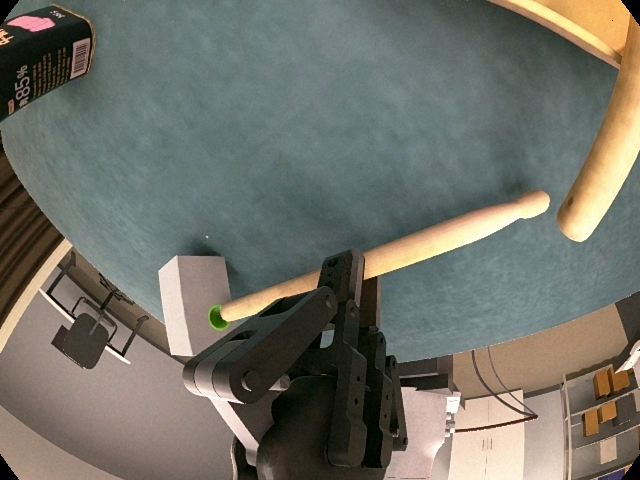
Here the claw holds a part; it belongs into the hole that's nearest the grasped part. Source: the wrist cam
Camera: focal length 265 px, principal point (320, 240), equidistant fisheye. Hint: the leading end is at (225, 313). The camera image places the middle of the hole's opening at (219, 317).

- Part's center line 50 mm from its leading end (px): (267, 300)
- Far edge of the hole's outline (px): (228, 315)
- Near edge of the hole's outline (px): (209, 319)
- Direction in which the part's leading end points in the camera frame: [-0.83, 0.35, 0.44]
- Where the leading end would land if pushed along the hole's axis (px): (224, 313)
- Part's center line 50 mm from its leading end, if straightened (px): (260, 304)
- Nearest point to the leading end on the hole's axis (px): (220, 317)
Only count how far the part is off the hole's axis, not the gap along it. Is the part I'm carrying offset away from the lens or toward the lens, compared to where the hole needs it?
It's offset away from the lens.
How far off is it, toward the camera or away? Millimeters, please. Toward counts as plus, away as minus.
-6 mm
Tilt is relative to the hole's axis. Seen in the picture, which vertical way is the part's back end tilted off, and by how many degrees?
Up, 2°
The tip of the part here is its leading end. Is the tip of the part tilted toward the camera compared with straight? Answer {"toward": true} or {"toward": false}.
{"toward": true}
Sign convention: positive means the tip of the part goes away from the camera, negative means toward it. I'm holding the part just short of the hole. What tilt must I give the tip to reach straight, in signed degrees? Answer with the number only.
8
